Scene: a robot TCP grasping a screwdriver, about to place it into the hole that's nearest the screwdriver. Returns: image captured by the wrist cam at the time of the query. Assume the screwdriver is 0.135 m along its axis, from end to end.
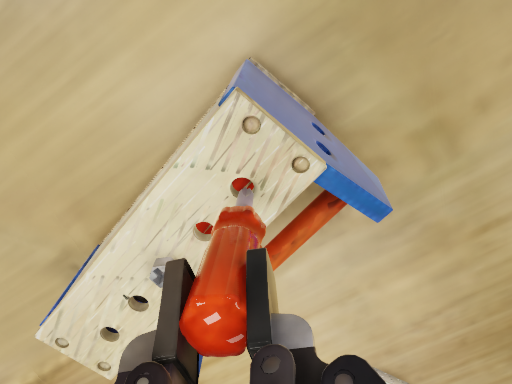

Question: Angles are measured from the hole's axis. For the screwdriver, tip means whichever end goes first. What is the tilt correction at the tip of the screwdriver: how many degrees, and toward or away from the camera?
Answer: 7° toward the camera
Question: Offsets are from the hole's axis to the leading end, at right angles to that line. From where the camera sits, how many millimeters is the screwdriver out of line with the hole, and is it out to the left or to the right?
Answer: 3 mm, to the right
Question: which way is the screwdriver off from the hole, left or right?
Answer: right
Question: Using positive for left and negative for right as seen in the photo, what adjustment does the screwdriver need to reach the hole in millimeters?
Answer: +3 mm
